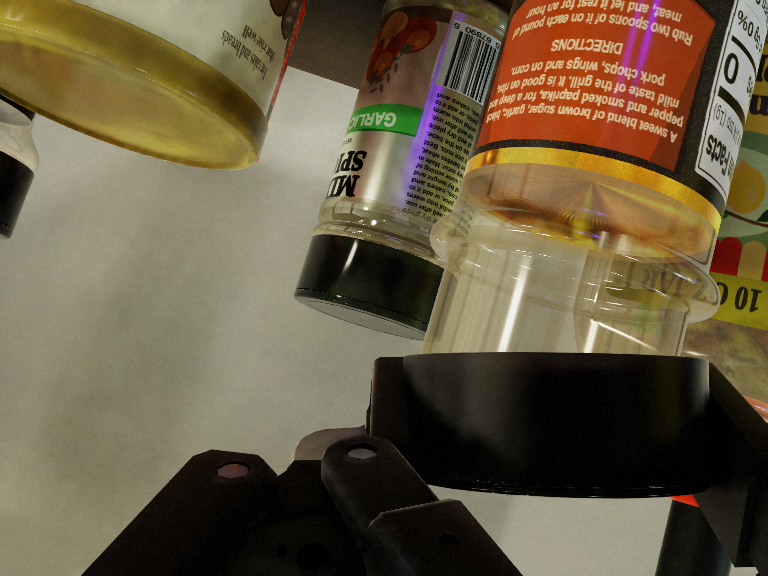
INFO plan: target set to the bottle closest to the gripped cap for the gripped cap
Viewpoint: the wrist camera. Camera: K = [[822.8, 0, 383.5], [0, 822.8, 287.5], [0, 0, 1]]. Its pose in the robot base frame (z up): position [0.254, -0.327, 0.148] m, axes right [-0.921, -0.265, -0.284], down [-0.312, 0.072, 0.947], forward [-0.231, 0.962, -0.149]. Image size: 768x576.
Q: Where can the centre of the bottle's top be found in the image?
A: (564, 287)

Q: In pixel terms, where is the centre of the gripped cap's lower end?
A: (550, 358)

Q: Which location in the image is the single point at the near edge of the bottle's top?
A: (572, 254)

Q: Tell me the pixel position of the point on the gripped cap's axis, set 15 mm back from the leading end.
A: (550, 439)

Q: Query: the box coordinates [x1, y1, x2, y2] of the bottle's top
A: [432, 240, 705, 328]

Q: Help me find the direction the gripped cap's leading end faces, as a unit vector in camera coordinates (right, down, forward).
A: [0.02, -0.99, 0.12]

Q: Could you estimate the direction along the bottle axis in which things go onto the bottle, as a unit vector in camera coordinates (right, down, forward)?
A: [0.28, -0.95, 0.15]

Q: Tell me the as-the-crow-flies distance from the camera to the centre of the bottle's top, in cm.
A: 16.2 cm

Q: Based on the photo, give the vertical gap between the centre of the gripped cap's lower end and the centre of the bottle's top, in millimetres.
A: 14.0

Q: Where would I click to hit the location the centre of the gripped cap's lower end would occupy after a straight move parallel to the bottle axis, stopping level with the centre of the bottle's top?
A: (569, 288)

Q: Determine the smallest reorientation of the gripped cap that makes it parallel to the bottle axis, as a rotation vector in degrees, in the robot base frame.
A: [-2, 15, 0]

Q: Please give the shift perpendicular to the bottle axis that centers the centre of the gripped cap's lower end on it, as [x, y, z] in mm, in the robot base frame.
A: [0.6, 0.9, 0.0]

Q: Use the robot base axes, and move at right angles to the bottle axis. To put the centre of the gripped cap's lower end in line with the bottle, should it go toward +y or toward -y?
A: +y

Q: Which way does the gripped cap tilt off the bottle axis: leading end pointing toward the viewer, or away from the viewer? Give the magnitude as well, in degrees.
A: 5° toward

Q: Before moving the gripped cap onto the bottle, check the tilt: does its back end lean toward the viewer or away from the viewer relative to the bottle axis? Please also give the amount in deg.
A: 5° away

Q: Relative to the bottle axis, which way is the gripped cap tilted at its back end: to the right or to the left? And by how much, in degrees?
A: 15° right

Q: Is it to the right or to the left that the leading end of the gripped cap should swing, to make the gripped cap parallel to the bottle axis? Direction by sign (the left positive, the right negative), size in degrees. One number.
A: -15

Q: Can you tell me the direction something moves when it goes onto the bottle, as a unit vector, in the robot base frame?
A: [0.00, 0.00, -1.00]
